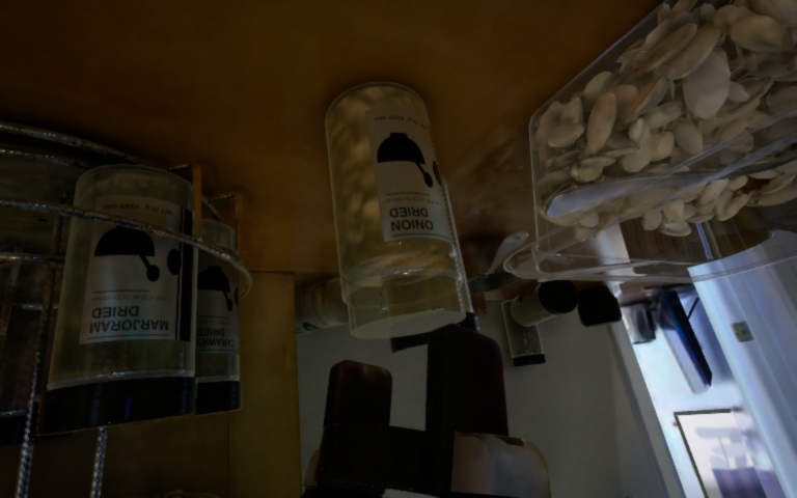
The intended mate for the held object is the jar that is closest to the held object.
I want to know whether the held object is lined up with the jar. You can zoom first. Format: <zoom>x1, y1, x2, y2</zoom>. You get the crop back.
<zoom>210, 188, 520, 498</zoom>
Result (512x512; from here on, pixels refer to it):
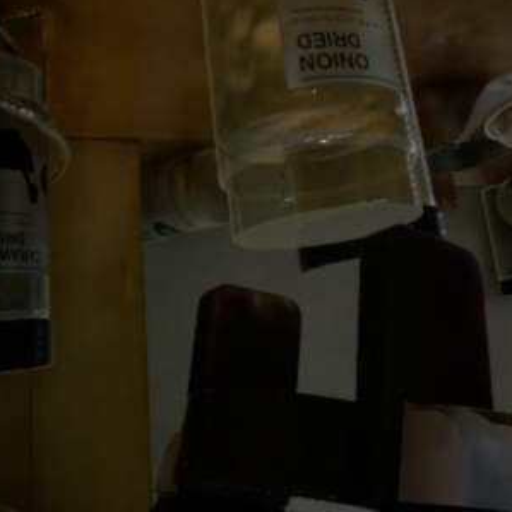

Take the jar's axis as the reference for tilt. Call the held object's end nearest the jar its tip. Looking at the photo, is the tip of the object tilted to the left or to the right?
To the right.

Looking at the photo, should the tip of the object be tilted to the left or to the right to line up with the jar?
To the left.

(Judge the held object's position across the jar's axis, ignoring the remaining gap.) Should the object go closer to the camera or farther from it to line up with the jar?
Farther

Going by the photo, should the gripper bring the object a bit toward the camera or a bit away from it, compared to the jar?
A bit away from the camera, 13.4 mm.

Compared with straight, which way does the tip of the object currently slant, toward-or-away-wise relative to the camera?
Away from the camera

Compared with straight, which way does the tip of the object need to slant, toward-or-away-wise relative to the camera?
Toward the camera
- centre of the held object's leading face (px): [318, 419]
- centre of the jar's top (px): [328, 229]
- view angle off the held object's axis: 82°
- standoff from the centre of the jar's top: 33.5 mm
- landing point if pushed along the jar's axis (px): [292, 221]
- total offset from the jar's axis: 15.0 mm
